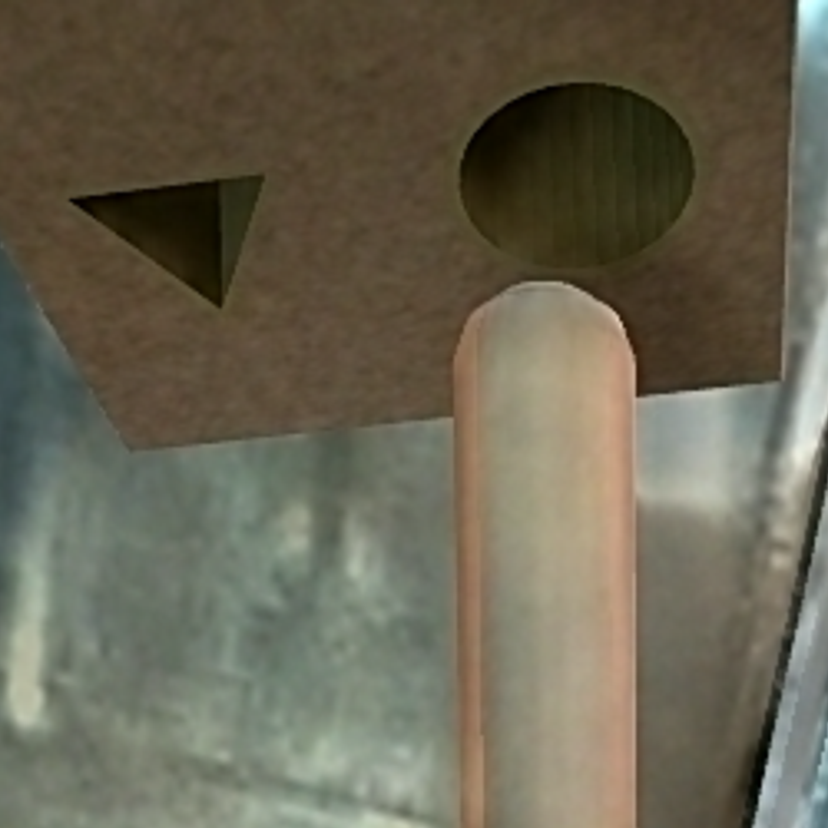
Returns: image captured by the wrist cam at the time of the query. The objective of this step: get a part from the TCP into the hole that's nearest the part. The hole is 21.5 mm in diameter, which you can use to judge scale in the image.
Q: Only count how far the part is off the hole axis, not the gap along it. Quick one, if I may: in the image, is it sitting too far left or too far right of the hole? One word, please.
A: left

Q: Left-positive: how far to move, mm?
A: -3.4 mm

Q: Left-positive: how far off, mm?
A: 3.4 mm

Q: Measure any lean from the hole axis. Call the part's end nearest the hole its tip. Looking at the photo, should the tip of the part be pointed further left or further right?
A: It should be pointed further left.

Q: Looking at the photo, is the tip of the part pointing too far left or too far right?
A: It's pointing too far right.

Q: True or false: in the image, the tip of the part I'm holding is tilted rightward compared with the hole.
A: True

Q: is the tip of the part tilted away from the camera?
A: no

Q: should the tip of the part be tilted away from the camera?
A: yes

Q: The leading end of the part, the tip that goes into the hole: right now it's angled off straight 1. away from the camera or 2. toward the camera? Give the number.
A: 2

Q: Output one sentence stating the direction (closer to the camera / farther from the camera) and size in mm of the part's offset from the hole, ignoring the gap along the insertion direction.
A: The part is 7.4 mm closer to the camera.
